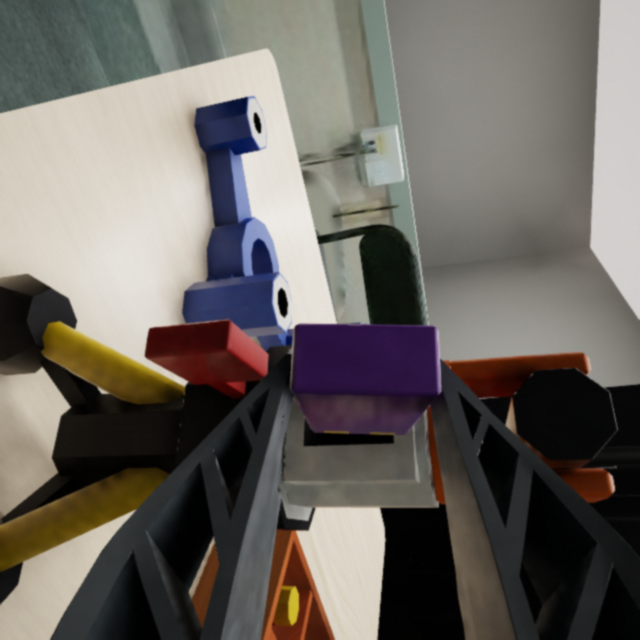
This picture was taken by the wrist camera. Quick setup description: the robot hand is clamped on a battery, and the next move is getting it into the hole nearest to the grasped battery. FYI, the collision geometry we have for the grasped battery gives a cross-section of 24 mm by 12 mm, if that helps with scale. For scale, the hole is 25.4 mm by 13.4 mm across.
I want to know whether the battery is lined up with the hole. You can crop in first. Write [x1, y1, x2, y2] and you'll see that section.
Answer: [210, 230, 540, 560]
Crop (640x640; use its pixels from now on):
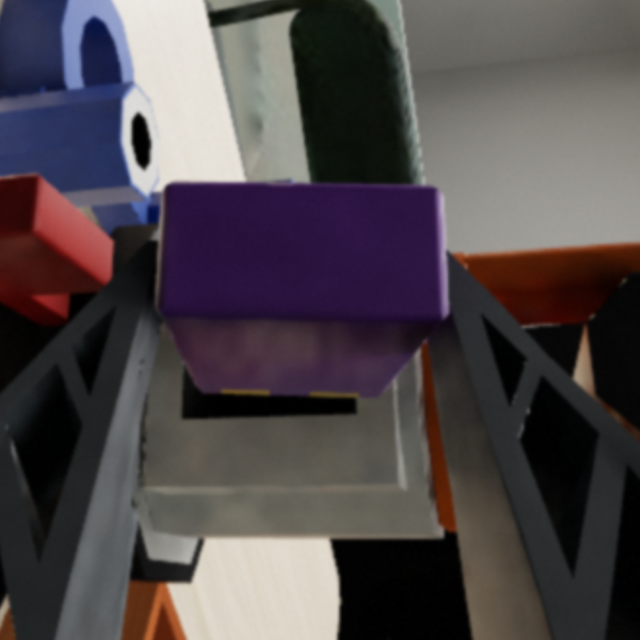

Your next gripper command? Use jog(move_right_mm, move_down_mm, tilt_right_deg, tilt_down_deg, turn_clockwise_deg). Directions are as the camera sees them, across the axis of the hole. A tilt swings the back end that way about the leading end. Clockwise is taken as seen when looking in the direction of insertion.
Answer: jog(-6.1, -0.4, -13, -3, -2)

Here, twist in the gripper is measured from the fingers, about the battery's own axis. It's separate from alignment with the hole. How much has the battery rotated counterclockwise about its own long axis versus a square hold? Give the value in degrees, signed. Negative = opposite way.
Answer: -0.4

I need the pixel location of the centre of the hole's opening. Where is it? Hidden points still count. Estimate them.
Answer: [266, 369]

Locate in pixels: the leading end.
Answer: [289, 349]

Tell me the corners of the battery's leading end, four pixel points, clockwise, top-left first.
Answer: [199, 301], [382, 305], [384, 399], [195, 393]

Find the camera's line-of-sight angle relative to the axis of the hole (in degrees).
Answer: 17.7

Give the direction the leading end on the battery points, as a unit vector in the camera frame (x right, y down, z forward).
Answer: [0.05, 0.34, 0.94]

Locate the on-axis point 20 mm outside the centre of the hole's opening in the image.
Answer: [229, 336]

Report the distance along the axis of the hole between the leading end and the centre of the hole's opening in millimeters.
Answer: 13 mm

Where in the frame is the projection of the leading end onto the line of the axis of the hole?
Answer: [244, 349]

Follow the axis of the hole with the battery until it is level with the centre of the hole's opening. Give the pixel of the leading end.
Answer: [308, 369]
